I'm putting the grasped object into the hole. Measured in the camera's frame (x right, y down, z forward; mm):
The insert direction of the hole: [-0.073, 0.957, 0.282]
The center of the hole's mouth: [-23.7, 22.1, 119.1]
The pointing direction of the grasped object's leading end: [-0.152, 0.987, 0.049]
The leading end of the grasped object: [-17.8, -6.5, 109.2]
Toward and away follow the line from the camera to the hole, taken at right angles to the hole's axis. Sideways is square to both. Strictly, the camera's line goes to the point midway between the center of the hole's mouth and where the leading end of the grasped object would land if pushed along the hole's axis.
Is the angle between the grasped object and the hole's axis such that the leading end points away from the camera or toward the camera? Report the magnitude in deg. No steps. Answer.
toward, 13 degrees
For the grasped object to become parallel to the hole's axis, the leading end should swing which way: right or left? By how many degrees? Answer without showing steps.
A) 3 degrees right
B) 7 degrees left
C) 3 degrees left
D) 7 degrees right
D
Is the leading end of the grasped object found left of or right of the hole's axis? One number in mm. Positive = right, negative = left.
+3.4
